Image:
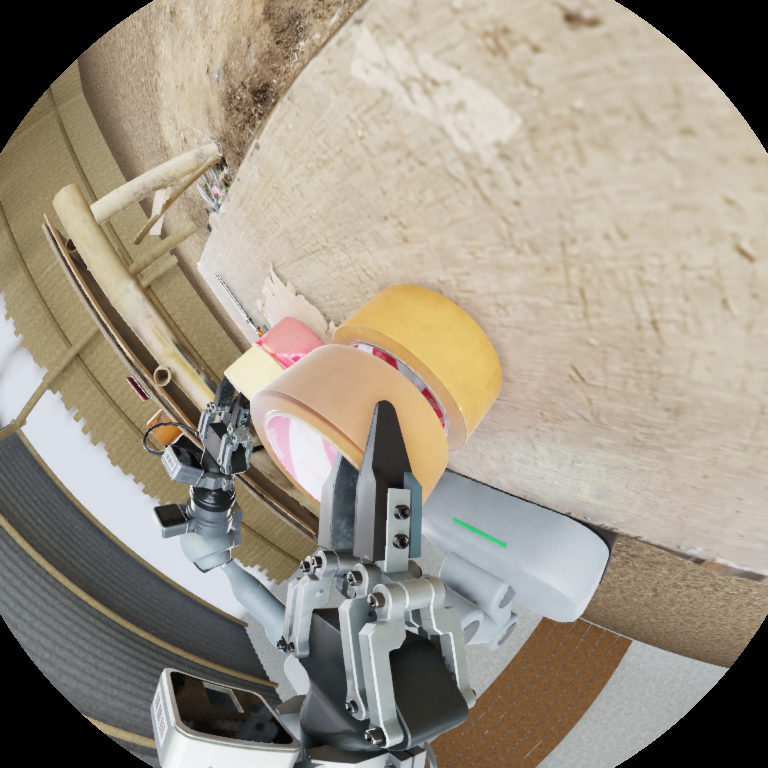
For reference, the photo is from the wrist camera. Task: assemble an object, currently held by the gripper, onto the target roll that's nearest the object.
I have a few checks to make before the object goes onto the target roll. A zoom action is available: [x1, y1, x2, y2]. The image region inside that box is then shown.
[270, 230, 570, 530]
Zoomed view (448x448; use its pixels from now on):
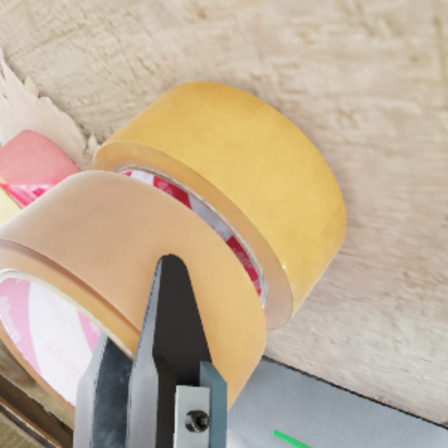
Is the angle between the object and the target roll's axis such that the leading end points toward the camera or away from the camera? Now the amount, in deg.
away, 17°
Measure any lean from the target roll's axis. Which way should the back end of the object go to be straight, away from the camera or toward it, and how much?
Away from the camera, 17 degrees.
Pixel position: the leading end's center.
[144, 289]
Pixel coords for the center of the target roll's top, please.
[183, 246]
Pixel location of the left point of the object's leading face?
[49, 199]
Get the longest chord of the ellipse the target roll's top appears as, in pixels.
259 px
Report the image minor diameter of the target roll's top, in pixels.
103 px
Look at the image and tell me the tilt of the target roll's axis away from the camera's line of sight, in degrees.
68°
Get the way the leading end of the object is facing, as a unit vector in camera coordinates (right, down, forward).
[0.54, -0.54, 0.64]
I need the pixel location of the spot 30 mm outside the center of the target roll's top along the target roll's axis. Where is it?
[133, 298]
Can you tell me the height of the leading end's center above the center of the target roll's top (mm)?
24.2 mm
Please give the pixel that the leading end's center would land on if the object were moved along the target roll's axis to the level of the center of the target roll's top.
[183, 247]
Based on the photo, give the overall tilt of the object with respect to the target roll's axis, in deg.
17°
